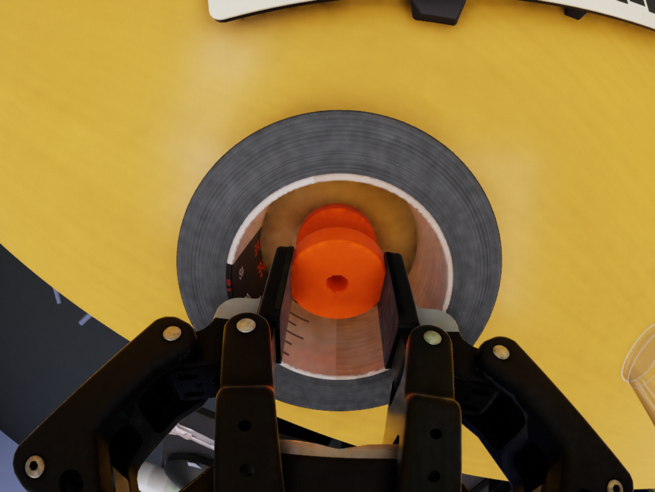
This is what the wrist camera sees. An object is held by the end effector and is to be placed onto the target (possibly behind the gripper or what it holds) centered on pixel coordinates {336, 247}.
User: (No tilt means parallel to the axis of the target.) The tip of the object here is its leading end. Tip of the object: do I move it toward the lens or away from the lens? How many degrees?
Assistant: Away from the lens, 14°

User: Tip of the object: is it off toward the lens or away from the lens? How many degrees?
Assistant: Toward the lens, 14°

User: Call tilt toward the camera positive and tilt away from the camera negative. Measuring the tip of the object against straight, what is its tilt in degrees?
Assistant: +14°
